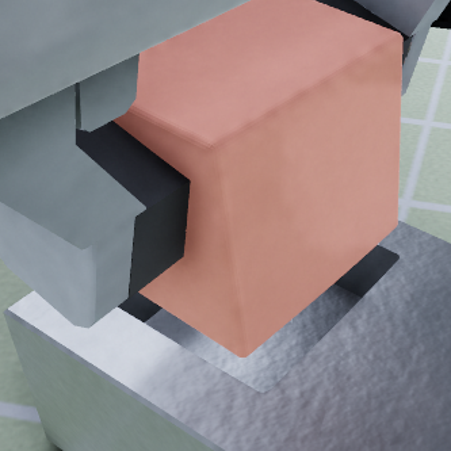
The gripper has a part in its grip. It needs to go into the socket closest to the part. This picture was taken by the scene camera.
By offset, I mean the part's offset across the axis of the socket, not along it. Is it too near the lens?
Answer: Yes
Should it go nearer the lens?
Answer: No
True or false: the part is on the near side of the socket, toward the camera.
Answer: True
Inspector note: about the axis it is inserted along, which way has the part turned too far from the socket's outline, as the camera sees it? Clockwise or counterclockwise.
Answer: clockwise
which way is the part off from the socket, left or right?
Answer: left
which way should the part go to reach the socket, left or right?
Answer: right
